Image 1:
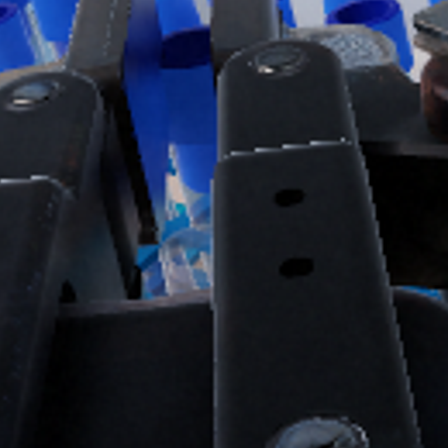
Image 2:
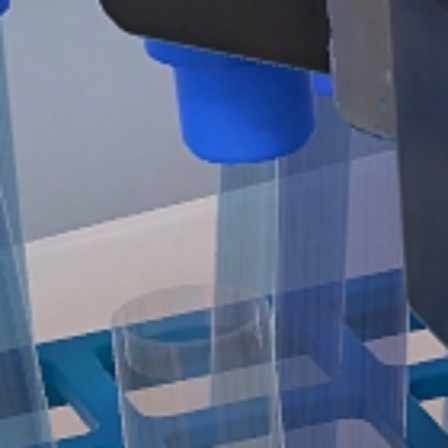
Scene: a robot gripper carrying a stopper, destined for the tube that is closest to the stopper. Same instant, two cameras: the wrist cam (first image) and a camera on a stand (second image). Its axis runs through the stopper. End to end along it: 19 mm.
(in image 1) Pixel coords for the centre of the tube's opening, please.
(201, 246)

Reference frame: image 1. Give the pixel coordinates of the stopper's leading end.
(219, 177)

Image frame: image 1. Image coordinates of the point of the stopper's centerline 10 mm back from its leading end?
(206, 109)

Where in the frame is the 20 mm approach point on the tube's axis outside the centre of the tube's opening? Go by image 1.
(177, 119)

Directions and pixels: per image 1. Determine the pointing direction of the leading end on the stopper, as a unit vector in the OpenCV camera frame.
[0.15, 0.92, 0.37]

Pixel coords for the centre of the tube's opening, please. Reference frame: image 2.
(190, 315)

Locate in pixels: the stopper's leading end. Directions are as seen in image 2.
(251, 142)

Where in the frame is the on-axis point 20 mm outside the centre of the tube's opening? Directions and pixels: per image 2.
(164, 60)

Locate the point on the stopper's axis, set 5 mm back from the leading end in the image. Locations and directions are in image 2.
(243, 78)

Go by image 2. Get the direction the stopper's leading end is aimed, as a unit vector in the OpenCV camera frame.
[0.11, 0.93, 0.34]

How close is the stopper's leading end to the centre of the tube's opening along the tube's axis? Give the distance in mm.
12.6 mm

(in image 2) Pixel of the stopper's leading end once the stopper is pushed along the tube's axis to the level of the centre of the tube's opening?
(267, 301)

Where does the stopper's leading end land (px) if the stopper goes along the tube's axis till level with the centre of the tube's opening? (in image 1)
(233, 257)

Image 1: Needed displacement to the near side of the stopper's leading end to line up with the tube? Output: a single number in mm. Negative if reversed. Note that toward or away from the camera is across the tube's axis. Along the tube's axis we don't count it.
-4.2

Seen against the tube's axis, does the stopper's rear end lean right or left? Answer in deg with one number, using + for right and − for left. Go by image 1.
-1

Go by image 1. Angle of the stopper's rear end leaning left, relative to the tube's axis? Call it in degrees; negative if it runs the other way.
+1

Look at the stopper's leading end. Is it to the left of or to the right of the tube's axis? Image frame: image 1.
Right

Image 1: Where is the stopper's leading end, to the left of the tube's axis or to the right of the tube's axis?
Right
